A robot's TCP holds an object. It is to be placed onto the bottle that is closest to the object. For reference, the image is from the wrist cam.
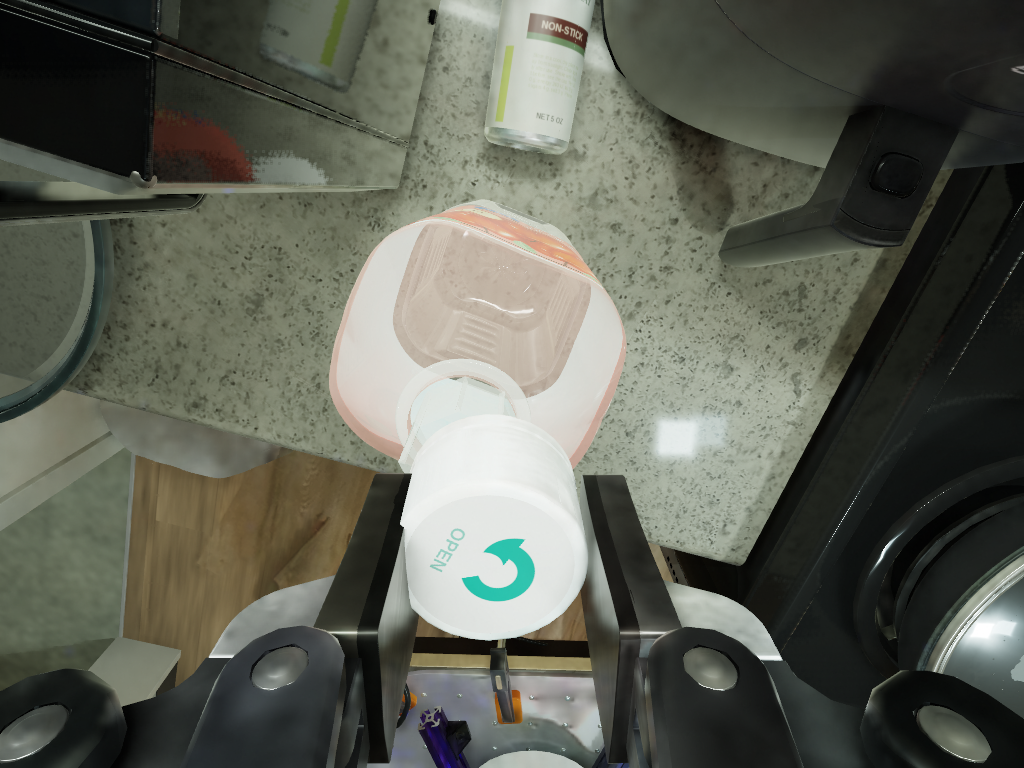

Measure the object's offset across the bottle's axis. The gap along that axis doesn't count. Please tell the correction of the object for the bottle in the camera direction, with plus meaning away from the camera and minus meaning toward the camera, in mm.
+1 mm
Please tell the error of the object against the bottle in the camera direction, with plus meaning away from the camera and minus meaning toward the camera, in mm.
-1 mm
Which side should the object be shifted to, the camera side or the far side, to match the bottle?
The far side, 1 mm.
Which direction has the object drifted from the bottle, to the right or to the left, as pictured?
It has drifted to the right.
